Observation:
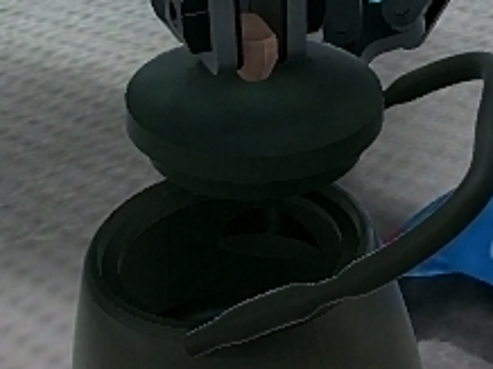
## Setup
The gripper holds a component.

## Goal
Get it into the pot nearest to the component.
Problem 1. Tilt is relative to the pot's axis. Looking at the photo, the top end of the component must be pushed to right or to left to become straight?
left
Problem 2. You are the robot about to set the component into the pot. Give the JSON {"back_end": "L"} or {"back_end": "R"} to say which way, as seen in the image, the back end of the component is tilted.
{"back_end": "R"}
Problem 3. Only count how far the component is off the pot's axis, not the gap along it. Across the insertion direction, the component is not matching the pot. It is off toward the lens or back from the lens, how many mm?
Back from the lens, 8.3 mm.
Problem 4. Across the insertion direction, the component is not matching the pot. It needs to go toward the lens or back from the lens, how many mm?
Toward the lens, 8.3 mm.
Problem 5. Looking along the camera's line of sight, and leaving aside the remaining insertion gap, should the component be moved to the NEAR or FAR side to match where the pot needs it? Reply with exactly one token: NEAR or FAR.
NEAR
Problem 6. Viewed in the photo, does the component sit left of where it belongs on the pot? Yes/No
No
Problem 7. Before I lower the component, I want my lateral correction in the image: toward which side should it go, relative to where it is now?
The left.
